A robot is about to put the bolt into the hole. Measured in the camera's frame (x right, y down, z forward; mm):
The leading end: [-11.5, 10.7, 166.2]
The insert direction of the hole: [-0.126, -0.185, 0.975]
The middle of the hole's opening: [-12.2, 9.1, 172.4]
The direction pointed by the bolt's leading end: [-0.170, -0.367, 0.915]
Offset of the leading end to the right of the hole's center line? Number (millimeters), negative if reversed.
0
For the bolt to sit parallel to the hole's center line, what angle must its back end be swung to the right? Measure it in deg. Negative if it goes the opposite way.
-2.7
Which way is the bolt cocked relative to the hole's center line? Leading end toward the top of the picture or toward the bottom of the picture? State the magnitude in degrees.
up, 11.0°
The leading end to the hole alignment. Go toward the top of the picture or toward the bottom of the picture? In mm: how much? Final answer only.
0 mm
